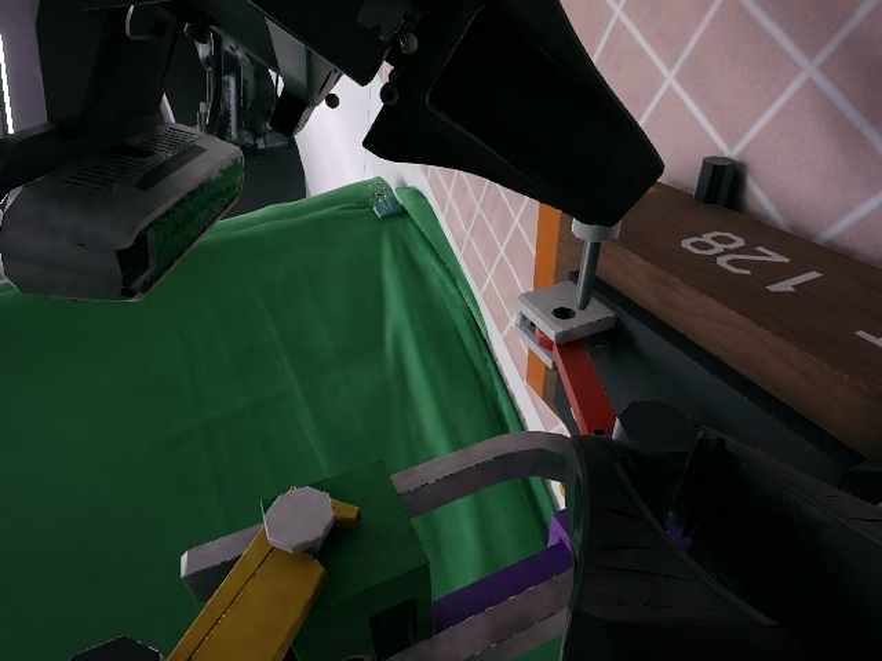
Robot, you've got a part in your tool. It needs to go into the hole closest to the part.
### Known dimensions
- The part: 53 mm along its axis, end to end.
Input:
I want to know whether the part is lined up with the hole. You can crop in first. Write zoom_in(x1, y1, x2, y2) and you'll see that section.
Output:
zoom_in(500, 200, 650, 350)
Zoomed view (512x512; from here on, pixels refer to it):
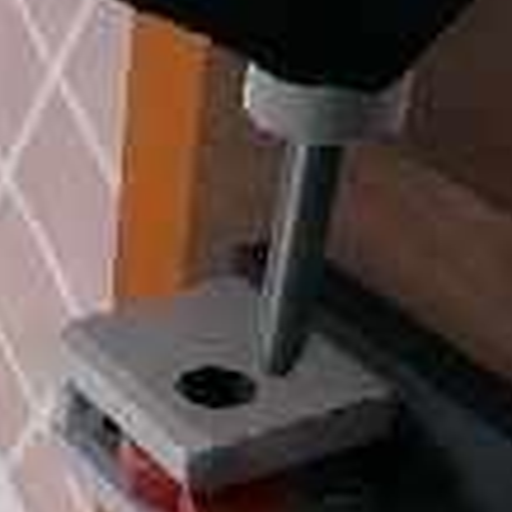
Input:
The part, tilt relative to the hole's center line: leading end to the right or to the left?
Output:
Left
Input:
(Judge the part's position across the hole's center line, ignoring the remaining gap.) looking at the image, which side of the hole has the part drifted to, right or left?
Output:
right
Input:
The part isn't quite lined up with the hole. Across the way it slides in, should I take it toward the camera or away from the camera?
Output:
away
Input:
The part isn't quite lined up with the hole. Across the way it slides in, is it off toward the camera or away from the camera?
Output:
toward
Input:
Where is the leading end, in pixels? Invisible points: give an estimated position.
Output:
[275, 372]
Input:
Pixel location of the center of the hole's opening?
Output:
[216, 388]
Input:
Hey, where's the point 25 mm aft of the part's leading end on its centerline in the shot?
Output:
[319, 131]
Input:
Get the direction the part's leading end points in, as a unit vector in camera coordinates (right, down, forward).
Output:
[-0.02, 0.86, 0.51]
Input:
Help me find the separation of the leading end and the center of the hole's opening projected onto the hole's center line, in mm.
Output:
7.2 mm
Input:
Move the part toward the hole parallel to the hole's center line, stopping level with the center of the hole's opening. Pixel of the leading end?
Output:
[266, 432]
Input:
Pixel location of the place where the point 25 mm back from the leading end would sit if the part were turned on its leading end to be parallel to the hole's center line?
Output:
[308, 138]
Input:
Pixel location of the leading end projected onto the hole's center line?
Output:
[223, 329]
